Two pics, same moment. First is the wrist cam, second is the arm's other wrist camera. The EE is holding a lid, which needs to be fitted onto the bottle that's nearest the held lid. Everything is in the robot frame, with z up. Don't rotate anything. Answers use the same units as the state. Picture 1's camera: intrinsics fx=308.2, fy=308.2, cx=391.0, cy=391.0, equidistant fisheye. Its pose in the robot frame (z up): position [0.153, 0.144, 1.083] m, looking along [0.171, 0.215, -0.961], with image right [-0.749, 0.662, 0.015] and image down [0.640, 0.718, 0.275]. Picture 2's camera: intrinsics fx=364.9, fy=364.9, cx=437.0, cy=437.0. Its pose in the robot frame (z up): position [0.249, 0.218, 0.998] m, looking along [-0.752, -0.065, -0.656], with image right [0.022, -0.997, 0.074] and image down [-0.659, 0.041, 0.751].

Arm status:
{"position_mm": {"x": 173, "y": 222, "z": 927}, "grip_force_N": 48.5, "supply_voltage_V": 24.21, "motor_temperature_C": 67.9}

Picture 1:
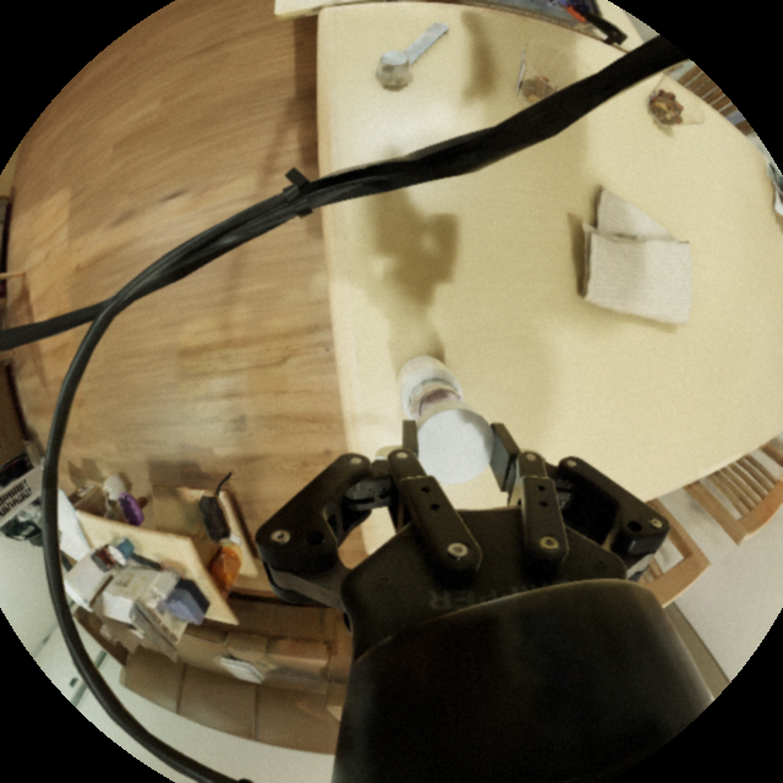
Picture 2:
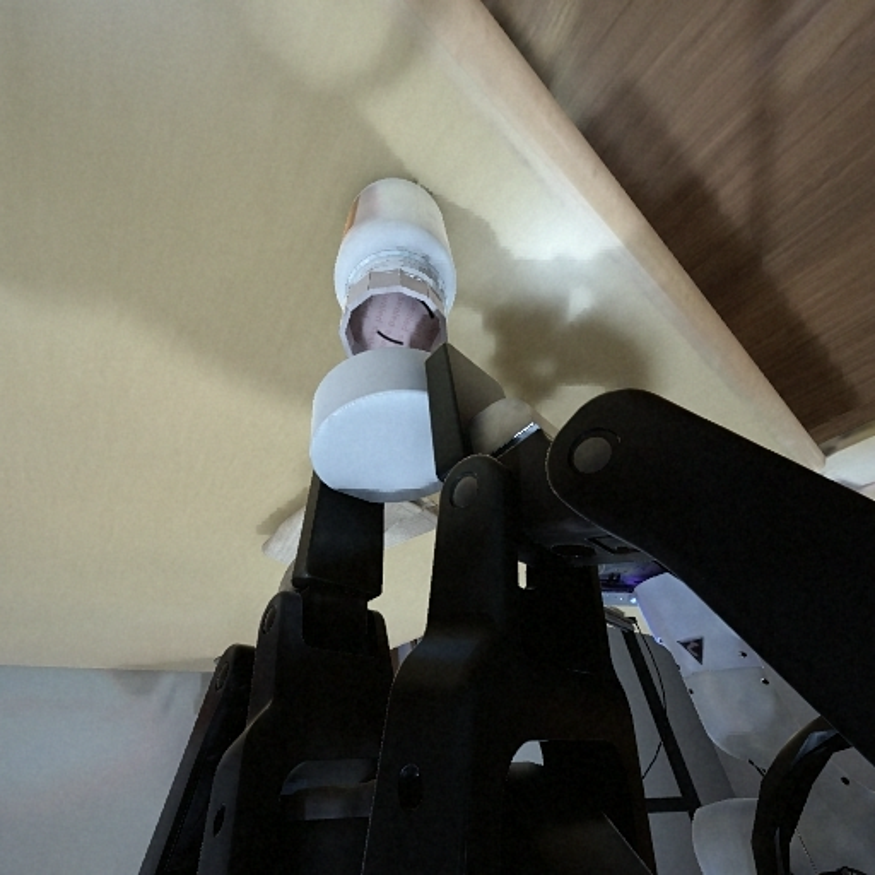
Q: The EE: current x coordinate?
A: 173 mm

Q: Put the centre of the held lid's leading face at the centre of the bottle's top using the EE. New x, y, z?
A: {"x": 173, "y": 222, "z": 890}
